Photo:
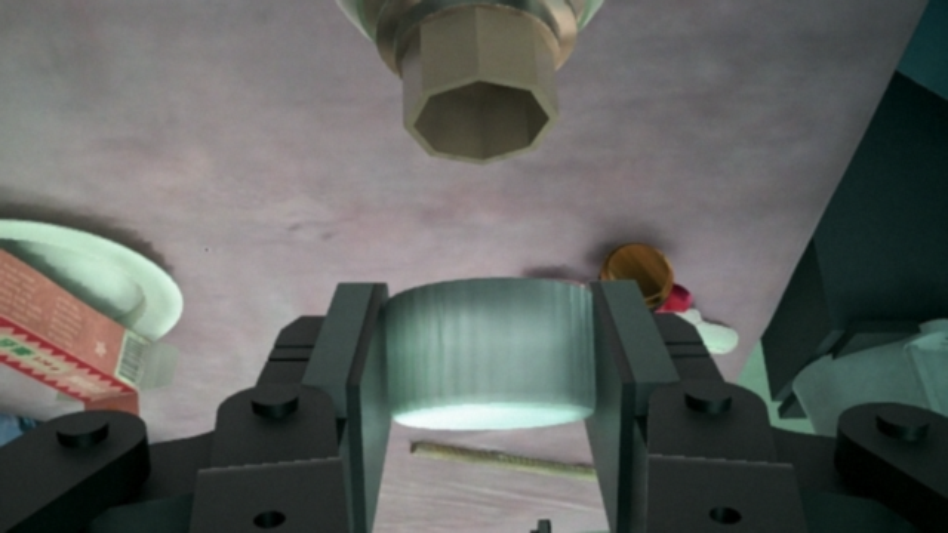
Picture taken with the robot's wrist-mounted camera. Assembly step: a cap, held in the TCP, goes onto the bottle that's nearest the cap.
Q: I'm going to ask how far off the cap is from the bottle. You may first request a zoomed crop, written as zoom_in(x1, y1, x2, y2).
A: zoom_in(270, 63, 740, 533)
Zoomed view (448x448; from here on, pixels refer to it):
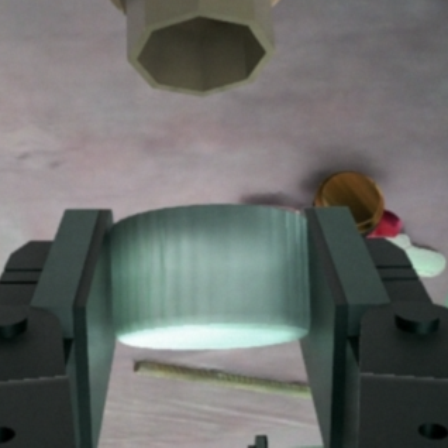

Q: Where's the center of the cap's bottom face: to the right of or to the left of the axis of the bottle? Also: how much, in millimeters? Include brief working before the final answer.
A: Leading end at x=209, y=226, bottle at x=201, y=56
Gap along the axis ≈ 29.9 mm
Pushed straight on, it lands at x=200, y=57
Its miss has a component of 1.7 px to the left
Scale that way ≈ 6.3 px/mm
Offset = 1.7 / 6.3 = 0.3 mm
Final answer: 0.3 mm left

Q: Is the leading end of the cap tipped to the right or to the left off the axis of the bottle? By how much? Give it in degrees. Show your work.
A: Leading end at x=209, y=226
10 mm back along its center line: x=211, y=295
If it were straight, that would be at x=212, y=290
The difference has a component of 1.1 px to the left
At about 7.02 px/mm, that's 1.1 / 7.02 = 0.2 mm
Its tail end leans asin(0.2 / 10) = 1° that way, so its leading end points to the right
Final answer: 1° right

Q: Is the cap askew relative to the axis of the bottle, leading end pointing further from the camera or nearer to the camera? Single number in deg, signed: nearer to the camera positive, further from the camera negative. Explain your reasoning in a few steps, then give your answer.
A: Leading end at x=209, y=226
10 mm back along its center line: x=211, y=295
If it were straight, that would be at x=212, y=290
The difference has a component of 6.3 px further from the camera
At about 2.7 px/mm, that's 6.3 / 2.7 = 2.3 mm
Its tail end leans asin(2.3 / 10) = 13° that way, so its leading end points nearer to the camera
Final answer: +13
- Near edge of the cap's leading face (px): x=207, y=203
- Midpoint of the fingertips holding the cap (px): x=207, y=285
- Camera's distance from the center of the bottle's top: 16.9 cm
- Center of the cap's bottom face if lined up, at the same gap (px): x=210, y=226
